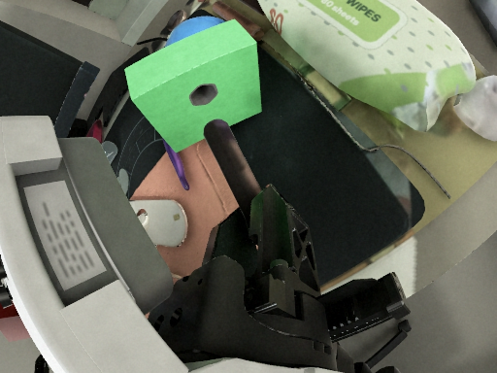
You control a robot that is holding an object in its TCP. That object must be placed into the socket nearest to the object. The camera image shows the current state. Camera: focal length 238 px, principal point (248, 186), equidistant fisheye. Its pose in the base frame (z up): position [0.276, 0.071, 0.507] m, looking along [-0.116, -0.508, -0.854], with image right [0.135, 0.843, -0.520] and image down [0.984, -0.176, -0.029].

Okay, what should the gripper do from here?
Swing the object's back end 6 degrees further from the camera, pivoting on its leading end. Shift the object 3.9 mm to the right. Then guide it straight in.
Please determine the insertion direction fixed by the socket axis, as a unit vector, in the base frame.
[-0.93, -0.37, 0.00]
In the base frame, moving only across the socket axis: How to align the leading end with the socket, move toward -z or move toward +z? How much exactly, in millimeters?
-z, 1.9 mm
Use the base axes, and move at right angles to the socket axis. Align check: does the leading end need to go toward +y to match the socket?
yes
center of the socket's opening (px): (203, 94)
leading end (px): (213, 126)
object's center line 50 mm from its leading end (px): (243, 184)
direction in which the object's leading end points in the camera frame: [-0.42, -0.82, 0.40]
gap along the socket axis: 30.5 mm
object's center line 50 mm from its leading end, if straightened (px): (244, 187)
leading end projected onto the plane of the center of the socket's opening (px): (199, 97)
